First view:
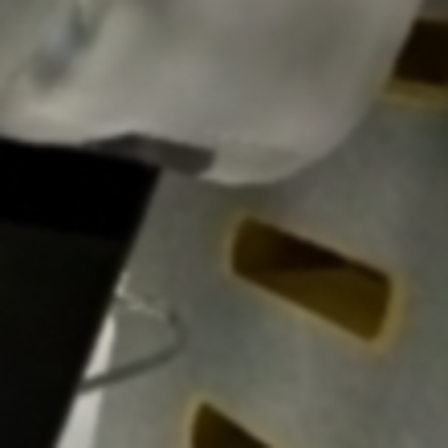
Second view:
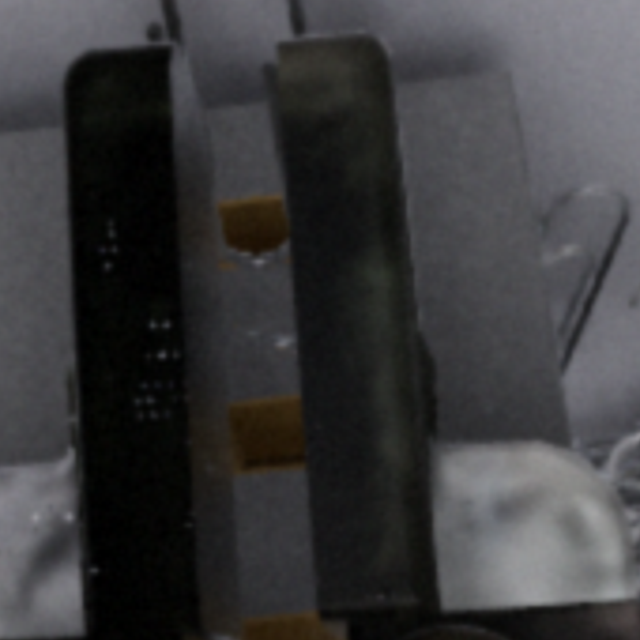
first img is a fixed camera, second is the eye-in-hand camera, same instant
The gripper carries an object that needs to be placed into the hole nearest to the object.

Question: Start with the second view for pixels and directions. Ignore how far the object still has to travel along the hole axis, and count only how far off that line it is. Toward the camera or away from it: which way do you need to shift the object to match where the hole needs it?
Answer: Toward
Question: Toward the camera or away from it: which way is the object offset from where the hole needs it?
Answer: Away
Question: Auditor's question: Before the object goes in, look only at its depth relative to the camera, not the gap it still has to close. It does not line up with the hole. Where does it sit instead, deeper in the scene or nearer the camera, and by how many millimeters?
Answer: Deeper in the scene, 2.7 mm
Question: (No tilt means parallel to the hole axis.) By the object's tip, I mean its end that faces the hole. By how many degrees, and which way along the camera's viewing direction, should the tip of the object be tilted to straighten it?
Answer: 15° away from the camera
